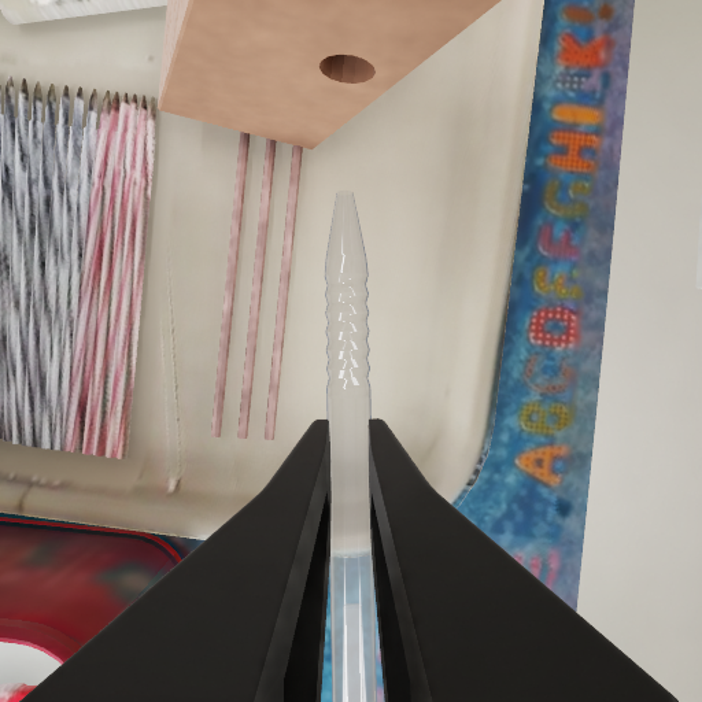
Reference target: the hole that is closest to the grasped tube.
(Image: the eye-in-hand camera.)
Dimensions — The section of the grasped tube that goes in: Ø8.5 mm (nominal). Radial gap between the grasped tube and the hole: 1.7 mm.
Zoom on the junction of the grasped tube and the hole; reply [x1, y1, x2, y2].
[180, 10, 590, 420]
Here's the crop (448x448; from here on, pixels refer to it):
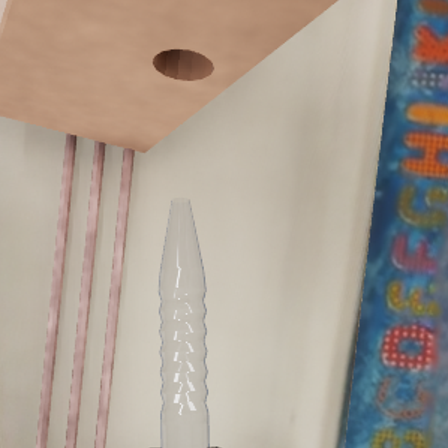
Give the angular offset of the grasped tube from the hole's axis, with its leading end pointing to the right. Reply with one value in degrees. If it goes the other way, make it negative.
-7
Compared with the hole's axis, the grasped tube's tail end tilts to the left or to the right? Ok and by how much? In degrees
Right, 7°
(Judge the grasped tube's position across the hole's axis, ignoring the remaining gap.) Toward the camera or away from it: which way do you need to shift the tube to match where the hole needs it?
Toward
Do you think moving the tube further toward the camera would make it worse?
No
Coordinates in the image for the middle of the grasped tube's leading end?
[180, 200]
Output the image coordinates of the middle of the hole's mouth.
[183, 65]
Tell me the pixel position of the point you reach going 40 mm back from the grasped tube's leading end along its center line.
[184, 402]
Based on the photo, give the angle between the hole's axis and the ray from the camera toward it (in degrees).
64°
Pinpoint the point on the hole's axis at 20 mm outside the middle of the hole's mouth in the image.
[173, 170]
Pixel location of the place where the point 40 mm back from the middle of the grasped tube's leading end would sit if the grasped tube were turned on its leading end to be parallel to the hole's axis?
[160, 401]
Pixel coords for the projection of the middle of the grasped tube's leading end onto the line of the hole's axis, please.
[170, 193]
